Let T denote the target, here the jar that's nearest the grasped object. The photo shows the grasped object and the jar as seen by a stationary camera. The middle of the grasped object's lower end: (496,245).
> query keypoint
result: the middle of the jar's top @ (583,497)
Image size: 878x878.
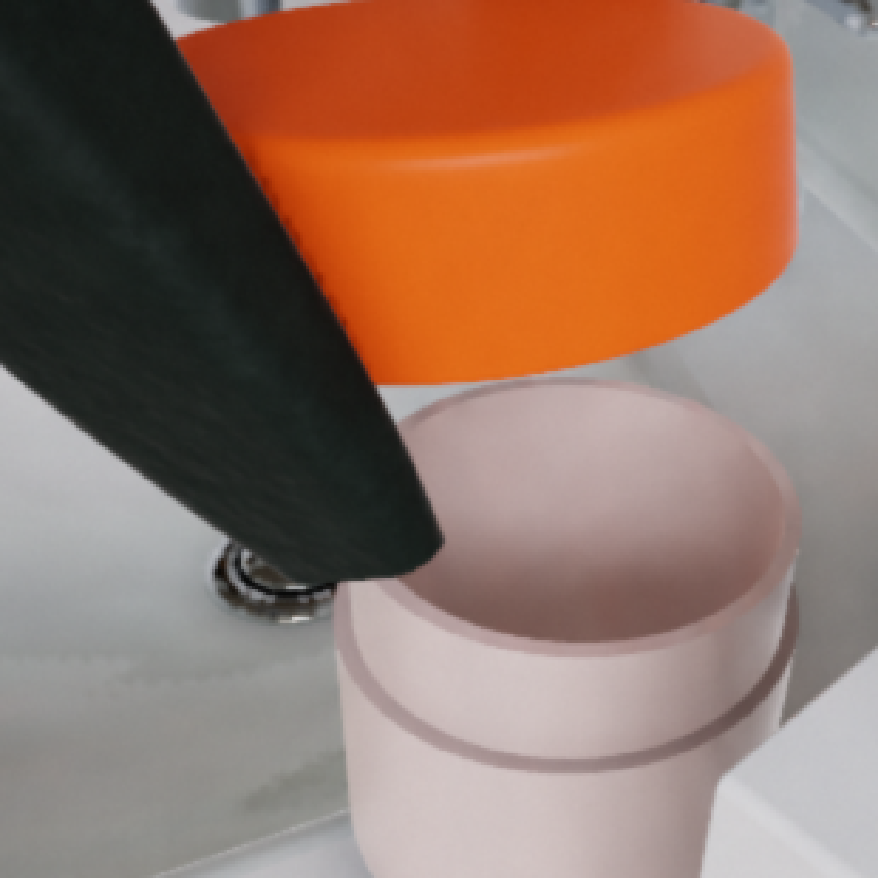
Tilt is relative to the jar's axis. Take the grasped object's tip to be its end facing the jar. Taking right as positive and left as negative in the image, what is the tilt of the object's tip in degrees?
10°

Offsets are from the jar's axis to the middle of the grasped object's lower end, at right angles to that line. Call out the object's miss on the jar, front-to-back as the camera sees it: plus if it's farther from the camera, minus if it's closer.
-7.3 mm

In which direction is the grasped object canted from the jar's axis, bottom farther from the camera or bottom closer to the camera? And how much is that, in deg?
closer, 6 degrees

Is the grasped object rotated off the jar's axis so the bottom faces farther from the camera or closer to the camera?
closer
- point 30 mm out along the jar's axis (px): (599,263)
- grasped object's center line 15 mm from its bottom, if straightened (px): (498,84)
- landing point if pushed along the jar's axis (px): (493,536)
